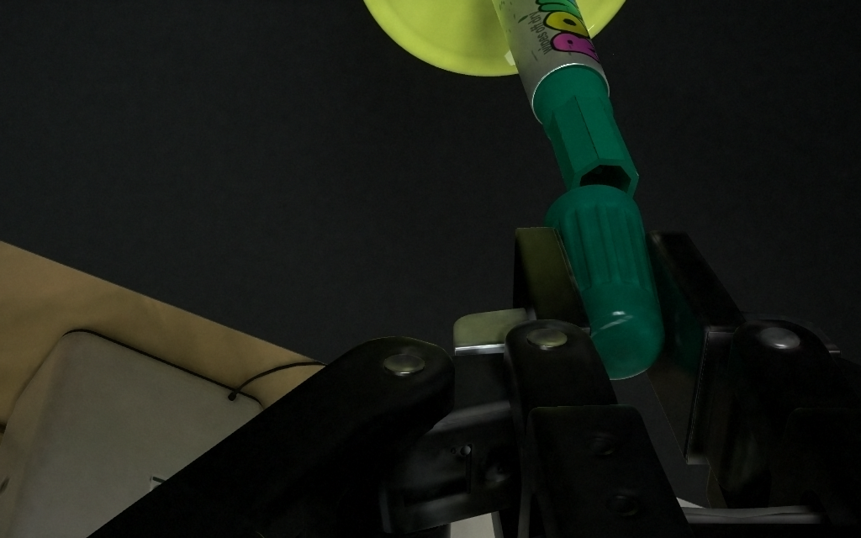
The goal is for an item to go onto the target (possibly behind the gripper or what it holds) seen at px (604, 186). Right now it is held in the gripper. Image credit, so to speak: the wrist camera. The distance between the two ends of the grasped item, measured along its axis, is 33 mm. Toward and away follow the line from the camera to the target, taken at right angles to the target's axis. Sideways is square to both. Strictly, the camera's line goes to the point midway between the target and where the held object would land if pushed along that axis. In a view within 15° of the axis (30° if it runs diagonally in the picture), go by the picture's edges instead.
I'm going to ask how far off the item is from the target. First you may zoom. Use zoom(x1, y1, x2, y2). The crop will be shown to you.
zoom(460, 100, 770, 410)
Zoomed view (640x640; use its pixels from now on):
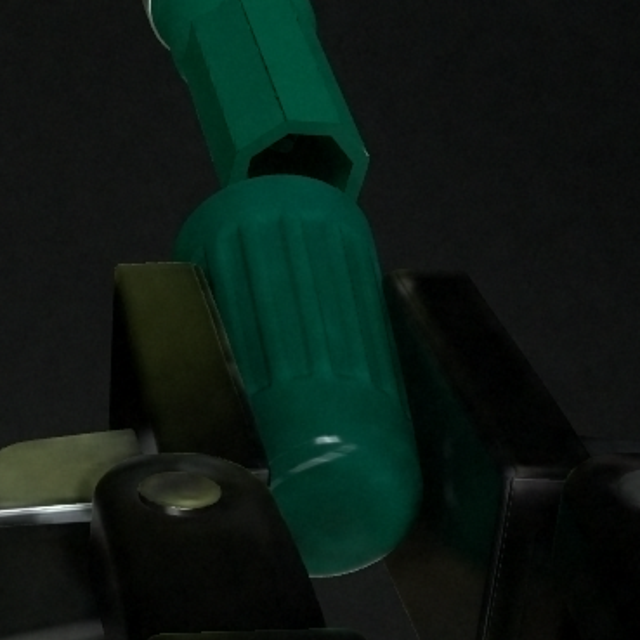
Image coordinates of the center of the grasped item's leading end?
(269, 256)
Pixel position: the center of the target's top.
(297, 178)
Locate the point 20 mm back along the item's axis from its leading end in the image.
(301, 407)
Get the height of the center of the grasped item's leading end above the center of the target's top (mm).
9.5
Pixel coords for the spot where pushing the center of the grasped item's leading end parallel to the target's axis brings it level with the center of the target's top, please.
(247, 191)
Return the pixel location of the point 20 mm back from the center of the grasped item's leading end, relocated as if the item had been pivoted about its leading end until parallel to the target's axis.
(324, 413)
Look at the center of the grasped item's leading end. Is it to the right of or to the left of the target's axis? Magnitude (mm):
4.5 mm left
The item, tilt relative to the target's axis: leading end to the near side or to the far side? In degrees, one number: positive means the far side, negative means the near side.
4
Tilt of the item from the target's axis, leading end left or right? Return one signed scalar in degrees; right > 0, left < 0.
4
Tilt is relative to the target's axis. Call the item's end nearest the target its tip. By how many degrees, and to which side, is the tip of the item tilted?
4° to the right
